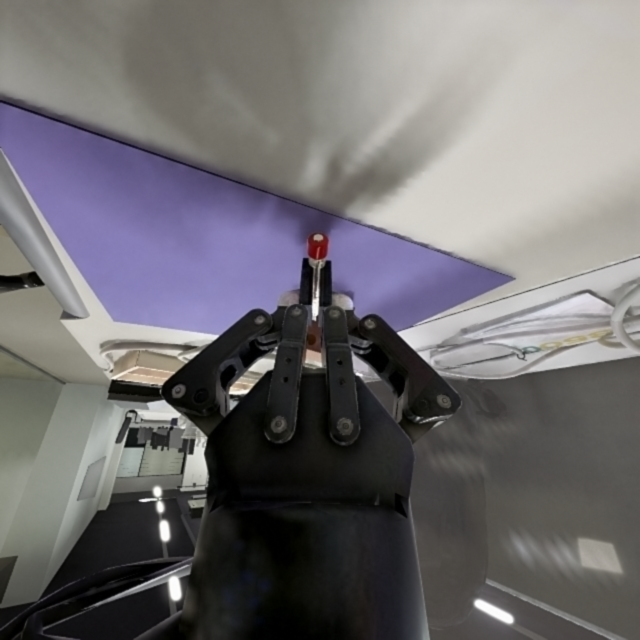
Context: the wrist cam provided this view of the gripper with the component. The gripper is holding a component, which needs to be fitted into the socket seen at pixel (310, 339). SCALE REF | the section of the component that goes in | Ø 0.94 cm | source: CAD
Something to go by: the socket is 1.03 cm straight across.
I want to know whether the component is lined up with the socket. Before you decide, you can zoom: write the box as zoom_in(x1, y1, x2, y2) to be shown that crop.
zoom_in(270, 280, 370, 380)
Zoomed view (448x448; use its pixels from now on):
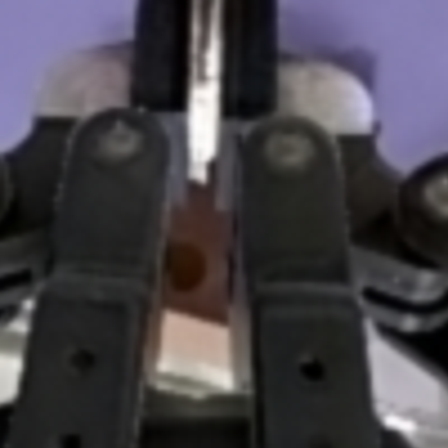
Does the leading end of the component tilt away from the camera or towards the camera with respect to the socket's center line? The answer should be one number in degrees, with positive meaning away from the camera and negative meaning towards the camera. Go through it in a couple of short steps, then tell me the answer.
Leading end at (197, 177)
30 mm back along its center line: (203, 71)
If it were straight, that would be at (180, 102)
The difference has a component of 25.7 px away from the camera
At about 5.71 px/mm, that's 25.7 / 5.71 = 4.5 mm
Its back end leans asin(4.5 / 30) = 9° that way, so its leading end points towards the camera
Final answer: -9
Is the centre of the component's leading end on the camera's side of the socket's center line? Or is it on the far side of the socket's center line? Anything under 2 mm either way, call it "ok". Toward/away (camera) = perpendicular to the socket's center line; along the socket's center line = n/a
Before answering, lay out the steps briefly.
Leading end at (197, 177), socket at (181, 267)
Gap along the axis ≈ 26.5 mm
Pushed straight in, it lands at (209, 229)
Its miss has a component of 29.2 px away from the camera
Scale that way ≈ 4.79 px/mm
Offset = 29.2 / 4.79 = 6.1 mm
Final answer: Far side
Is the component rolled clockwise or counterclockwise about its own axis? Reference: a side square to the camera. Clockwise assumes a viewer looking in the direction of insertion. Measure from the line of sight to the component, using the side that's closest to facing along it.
Clockwise
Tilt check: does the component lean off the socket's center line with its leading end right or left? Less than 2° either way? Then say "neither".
Left
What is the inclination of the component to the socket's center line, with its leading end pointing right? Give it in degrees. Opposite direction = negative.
-9
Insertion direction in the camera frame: [0.07, 0.39, 0.92]
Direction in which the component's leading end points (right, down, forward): [-0.05, 0.55, 0.83]
